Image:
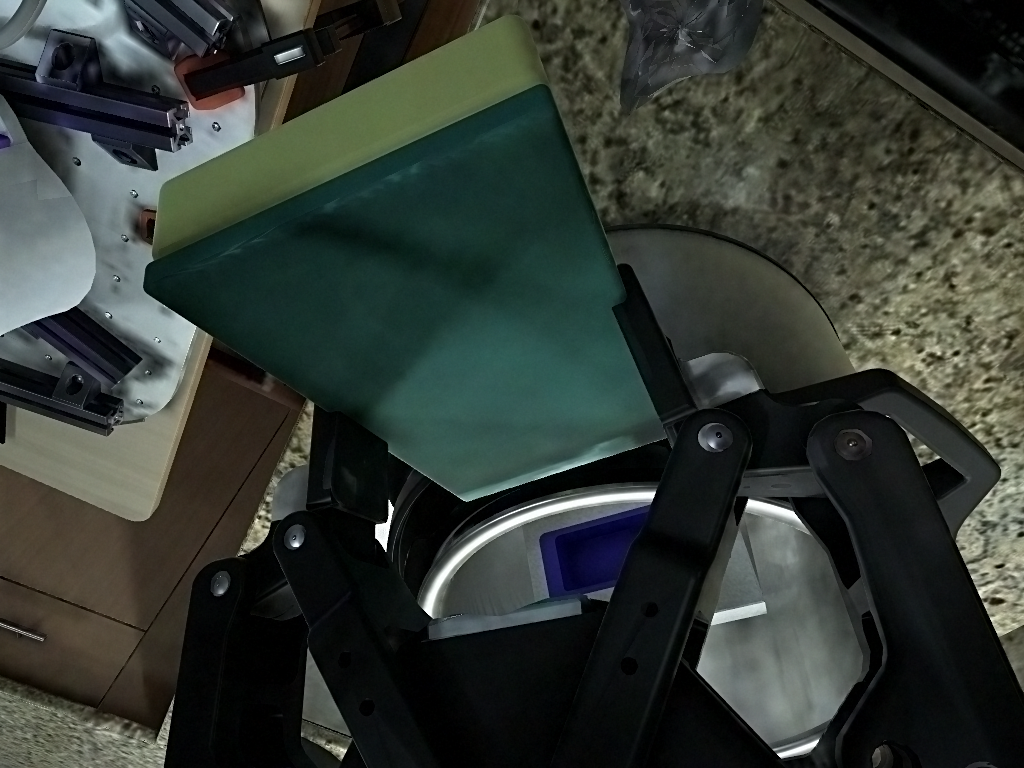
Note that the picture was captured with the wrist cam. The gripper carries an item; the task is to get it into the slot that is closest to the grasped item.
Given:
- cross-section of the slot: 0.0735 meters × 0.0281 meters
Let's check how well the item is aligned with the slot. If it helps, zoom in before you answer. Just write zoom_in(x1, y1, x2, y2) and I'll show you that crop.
zoom_in(150, 130, 770, 750)
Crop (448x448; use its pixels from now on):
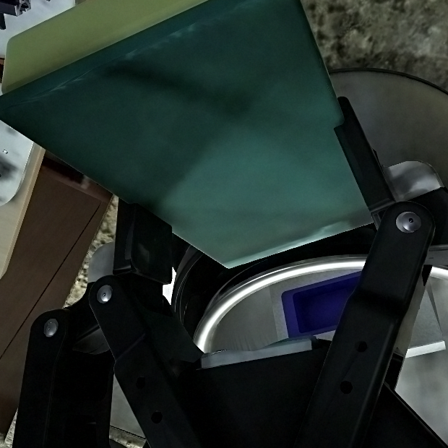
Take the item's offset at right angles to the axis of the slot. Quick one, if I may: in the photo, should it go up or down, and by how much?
Down, 9.1 mm
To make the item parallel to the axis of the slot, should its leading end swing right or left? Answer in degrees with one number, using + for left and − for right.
-1
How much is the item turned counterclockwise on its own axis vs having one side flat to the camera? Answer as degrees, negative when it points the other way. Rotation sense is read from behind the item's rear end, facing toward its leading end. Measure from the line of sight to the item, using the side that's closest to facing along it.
-22
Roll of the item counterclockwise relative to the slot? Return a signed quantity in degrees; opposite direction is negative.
2
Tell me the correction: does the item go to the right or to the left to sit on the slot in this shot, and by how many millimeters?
To the left, 4.7 millimeters
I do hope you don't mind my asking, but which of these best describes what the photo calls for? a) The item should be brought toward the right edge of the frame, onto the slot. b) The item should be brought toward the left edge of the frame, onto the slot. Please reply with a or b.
b
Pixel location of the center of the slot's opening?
(346, 300)
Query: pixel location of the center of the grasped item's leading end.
(295, 219)
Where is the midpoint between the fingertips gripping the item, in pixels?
(237, 128)
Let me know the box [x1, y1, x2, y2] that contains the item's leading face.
[219, 169, 382, 270]
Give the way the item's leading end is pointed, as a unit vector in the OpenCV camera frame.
[0.34, 0.42, 0.84]
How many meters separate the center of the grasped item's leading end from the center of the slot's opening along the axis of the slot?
0.1323 m
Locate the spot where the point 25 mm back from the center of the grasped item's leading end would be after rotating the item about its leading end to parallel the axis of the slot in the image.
(277, 198)
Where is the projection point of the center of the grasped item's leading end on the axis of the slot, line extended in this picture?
(286, 240)
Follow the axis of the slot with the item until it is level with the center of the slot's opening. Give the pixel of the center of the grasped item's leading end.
(351, 286)
